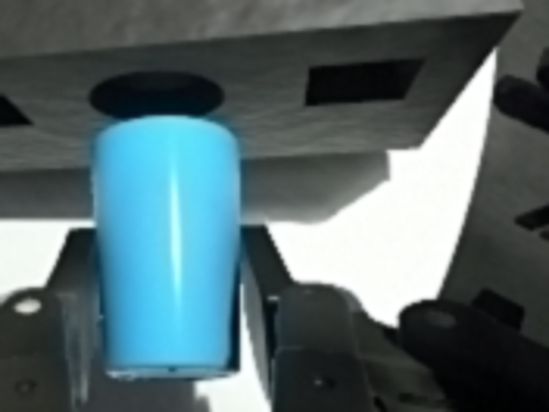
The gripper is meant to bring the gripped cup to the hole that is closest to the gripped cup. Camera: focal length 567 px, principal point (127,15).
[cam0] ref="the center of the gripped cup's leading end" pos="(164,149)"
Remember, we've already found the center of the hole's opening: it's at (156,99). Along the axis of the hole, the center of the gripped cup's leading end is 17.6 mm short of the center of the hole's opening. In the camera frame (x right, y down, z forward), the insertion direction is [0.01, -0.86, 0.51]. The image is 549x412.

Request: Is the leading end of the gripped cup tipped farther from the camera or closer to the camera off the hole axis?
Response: Farther

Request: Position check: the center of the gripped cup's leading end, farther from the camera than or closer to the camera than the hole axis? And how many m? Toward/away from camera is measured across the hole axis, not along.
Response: Hard to tell from this view: probably between 0.0150 m closer and 0.0040 m closer. A closer look or another angle would help.

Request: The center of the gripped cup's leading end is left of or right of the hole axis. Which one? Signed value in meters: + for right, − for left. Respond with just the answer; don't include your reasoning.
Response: 0.0020

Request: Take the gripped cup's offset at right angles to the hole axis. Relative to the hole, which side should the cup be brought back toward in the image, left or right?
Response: Left
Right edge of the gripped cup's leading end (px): (237,147)
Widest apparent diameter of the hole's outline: 137 px
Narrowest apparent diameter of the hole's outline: 52 px
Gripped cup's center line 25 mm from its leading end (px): (167,241)
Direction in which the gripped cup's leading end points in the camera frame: [0.00, -0.79, 0.61]
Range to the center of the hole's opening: 17.6 cm
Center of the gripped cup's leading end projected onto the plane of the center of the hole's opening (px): (162,90)
